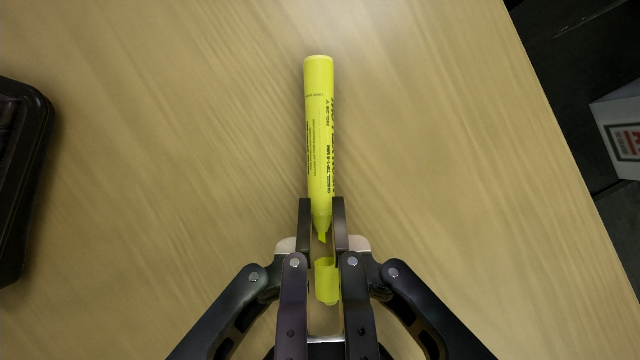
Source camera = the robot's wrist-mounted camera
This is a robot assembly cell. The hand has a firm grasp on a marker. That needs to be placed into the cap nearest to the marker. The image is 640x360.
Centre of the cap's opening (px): (325, 261)
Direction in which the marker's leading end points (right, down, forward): [0.02, 0.99, 0.12]
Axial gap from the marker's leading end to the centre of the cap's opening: 12.2 mm

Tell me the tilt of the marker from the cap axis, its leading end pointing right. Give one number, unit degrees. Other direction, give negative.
-6

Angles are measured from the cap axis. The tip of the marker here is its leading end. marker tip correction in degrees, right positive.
6

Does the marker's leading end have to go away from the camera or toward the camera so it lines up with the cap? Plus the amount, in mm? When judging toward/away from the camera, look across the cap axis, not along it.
Toward, 1.7 mm

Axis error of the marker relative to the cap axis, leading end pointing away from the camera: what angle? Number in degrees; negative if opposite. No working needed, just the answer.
0

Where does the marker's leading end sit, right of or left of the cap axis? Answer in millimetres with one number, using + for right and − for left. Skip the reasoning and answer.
0.3
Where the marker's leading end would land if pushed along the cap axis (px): (326, 260)
